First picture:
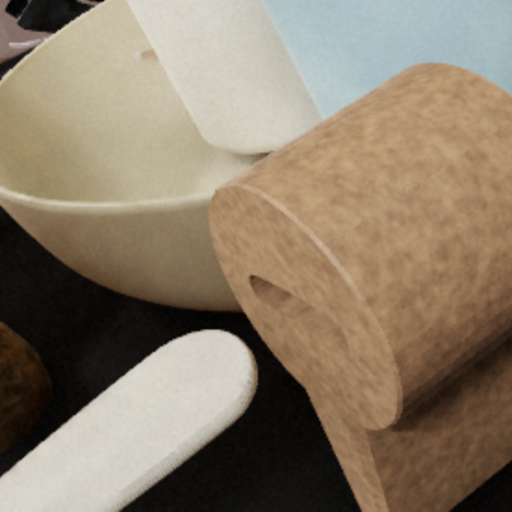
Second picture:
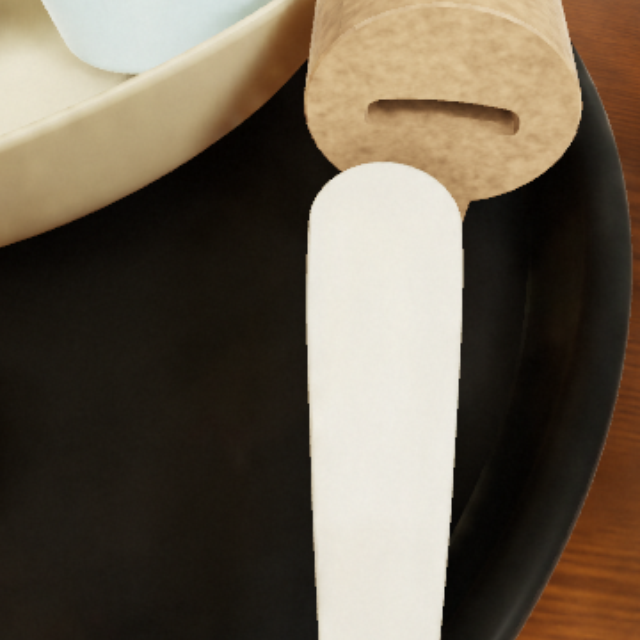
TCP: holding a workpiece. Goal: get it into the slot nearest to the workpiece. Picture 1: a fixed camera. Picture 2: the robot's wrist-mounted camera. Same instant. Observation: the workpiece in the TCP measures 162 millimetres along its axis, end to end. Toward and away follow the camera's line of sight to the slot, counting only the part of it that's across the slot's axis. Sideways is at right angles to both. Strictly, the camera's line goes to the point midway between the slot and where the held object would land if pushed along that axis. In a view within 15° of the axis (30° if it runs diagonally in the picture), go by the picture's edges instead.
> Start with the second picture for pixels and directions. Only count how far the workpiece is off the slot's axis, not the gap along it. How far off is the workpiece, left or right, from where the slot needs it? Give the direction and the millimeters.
8.6 mm left
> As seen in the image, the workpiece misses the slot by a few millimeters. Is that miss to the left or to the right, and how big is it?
To the left, 8.6 mm
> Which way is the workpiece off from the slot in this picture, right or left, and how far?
Left, 8.6 mm
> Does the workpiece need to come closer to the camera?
Yes.
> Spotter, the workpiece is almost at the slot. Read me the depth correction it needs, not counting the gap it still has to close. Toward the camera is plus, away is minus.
+4.9 mm
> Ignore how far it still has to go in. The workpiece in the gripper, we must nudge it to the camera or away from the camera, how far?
To the camera, 4.9 mm.
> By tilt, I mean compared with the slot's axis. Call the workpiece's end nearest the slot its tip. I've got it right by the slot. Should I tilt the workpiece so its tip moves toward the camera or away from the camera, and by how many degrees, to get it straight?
Tip away from the camera, 6°
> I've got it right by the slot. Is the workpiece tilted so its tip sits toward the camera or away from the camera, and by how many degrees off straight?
Tip toward the camera, 6°
